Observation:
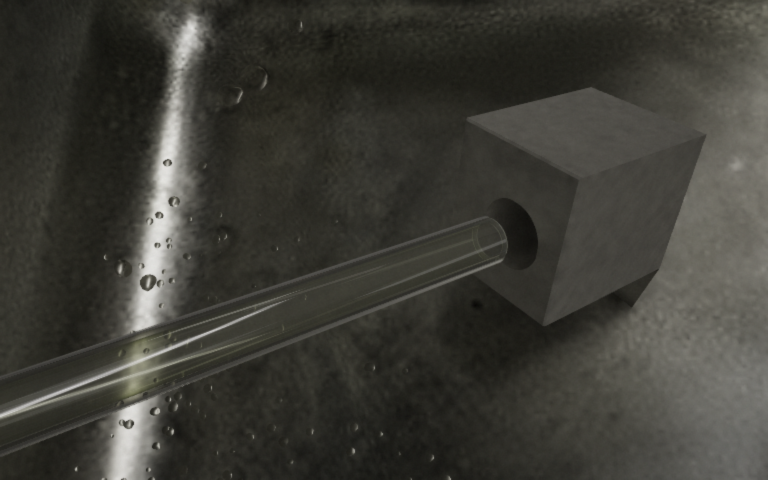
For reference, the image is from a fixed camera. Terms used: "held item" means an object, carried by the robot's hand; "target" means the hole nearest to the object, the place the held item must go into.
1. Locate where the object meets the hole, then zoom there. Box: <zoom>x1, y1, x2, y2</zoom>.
<zoom>360, 150, 570, 360</zoom>
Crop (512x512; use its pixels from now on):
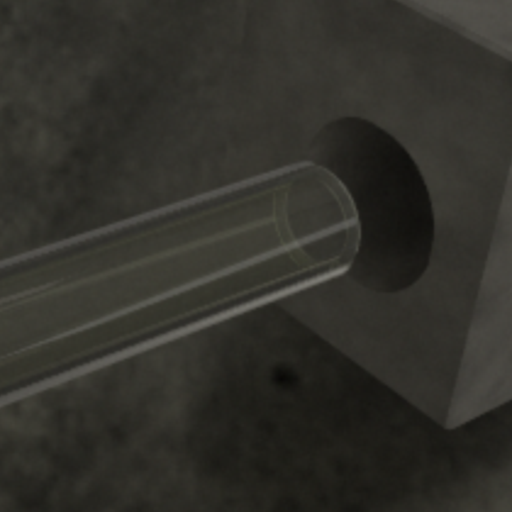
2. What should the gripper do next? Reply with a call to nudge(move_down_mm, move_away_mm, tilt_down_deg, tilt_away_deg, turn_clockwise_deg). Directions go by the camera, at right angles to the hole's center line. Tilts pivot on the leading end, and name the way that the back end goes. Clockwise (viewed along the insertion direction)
nudge(0.4, -1.7, 1, 1, 0)
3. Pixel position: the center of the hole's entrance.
[366, 205]
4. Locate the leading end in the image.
[319, 218]
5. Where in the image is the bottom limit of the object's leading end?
[341, 274]
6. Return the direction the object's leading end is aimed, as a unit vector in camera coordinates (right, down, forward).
[0.80, -0.26, 0.54]
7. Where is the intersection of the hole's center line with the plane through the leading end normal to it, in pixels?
[333, 218]
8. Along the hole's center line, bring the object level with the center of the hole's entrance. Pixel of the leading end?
[352, 205]
